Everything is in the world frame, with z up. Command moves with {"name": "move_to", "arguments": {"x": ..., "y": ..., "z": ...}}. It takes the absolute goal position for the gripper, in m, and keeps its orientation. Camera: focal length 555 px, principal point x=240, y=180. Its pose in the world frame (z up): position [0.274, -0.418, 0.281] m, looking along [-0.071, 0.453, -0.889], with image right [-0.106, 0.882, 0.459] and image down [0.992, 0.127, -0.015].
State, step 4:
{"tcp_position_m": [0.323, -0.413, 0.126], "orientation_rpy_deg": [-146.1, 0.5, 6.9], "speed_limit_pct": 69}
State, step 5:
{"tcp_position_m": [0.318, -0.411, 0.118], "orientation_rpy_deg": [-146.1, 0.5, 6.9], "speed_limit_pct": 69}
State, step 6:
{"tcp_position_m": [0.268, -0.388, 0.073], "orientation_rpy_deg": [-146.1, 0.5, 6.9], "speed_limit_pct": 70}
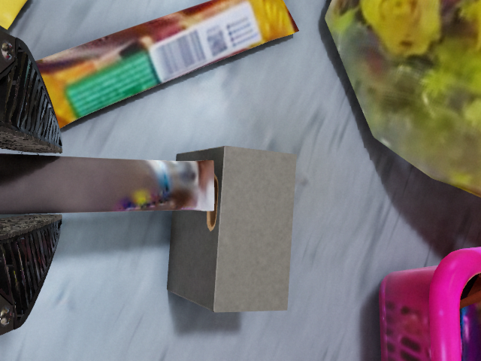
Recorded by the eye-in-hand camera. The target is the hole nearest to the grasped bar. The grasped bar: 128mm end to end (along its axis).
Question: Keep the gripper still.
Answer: {"name": "move_to", "arguments": {"x": 0.268, "y": -0.388, "z": 0.073}}
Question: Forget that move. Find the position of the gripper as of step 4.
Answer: [0.323, -0.413, 0.126]
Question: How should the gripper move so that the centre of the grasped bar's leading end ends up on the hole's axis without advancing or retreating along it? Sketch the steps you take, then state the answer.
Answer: Now at [0.268, -0.388, 0.073]
Move by [0.007, 0.000, -0.007]
x: 0.268 + 0.007 = 0.275
y: -0.388 + 0.000 = -0.388
z: 0.073 - 0.007 = 0.066
Final answer: {"name": "move_to", "arguments": {"x": 0.275, "y": -0.388, "z": 0.066}}
